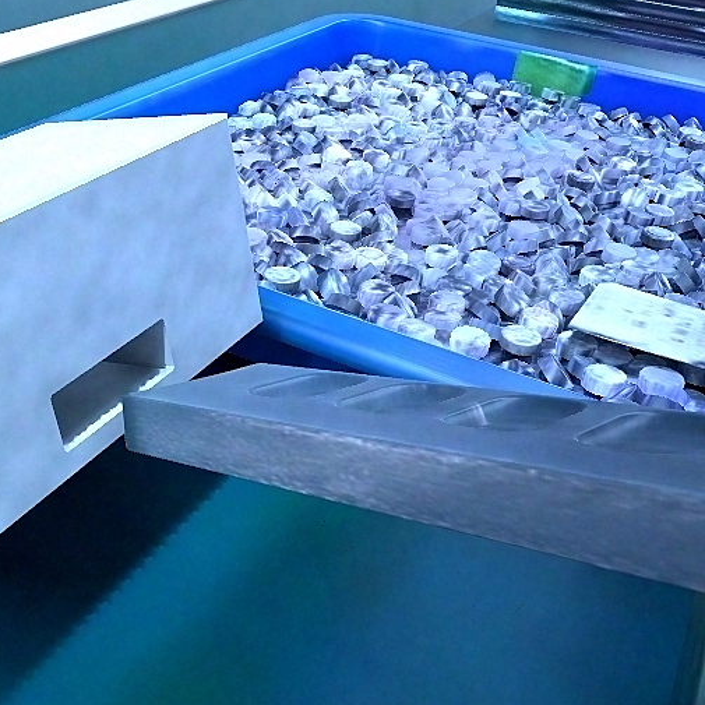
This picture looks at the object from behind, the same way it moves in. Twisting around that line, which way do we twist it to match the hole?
Counterclockwise.

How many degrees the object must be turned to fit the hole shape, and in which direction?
15° counterclockwise

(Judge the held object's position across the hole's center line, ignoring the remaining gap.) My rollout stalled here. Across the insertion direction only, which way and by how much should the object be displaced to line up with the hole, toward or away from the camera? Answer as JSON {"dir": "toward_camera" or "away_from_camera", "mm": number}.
{"dir": "away_from_camera", "mm": 2}

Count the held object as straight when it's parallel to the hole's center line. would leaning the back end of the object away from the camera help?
yes

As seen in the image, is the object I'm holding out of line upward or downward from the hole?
downward

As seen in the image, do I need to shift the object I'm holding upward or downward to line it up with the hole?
upward

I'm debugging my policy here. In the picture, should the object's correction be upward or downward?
Upward
